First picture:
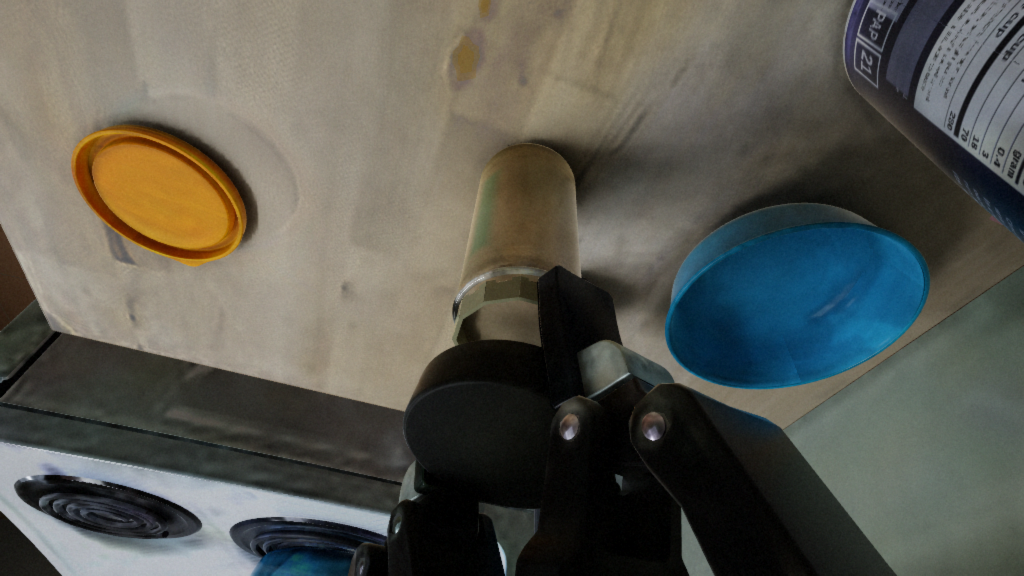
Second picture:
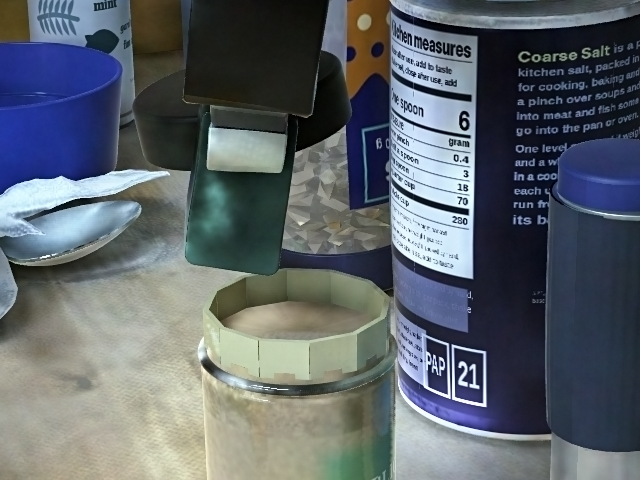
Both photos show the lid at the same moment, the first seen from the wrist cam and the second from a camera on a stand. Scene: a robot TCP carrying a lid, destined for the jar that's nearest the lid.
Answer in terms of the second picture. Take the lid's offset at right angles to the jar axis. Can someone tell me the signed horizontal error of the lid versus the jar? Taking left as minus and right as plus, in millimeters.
-10.5 mm
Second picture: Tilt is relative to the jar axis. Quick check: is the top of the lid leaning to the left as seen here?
Yes.
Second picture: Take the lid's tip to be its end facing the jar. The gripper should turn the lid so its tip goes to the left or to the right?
So the tip goes to the left.
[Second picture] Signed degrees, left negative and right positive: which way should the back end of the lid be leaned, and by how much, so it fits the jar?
+10.3°
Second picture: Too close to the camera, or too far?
Too far.
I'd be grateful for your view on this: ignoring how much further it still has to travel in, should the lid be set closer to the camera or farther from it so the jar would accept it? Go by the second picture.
closer
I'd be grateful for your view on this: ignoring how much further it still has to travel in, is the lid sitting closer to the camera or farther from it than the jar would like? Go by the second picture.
farther
